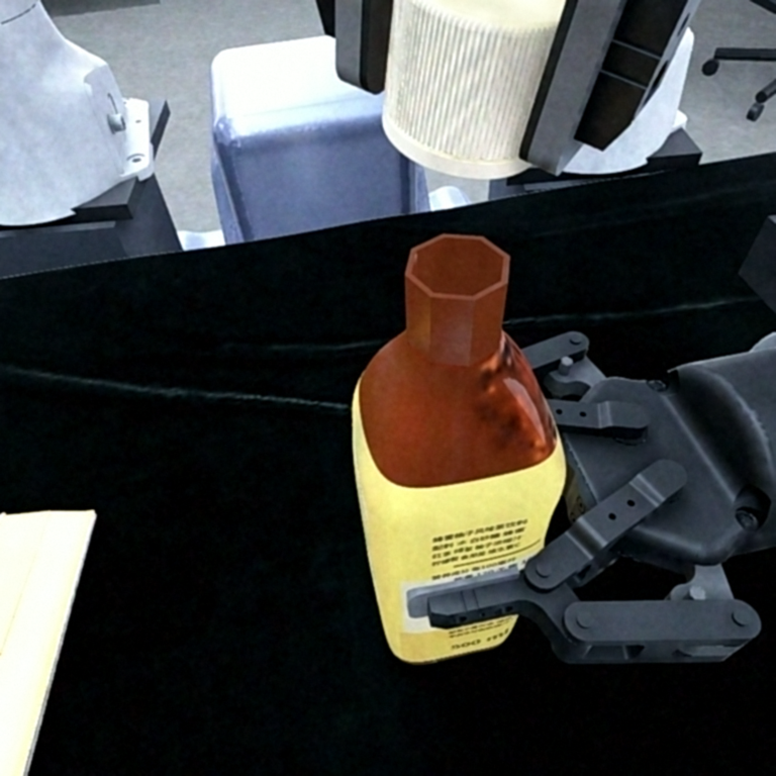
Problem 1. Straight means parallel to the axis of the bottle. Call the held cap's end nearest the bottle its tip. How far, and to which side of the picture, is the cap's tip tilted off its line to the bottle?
9° to the left

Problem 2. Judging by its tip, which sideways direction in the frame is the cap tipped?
Left

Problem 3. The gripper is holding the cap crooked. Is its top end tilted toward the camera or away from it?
toward

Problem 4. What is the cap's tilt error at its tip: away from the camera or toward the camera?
The tip is off by 4° away from the camera.
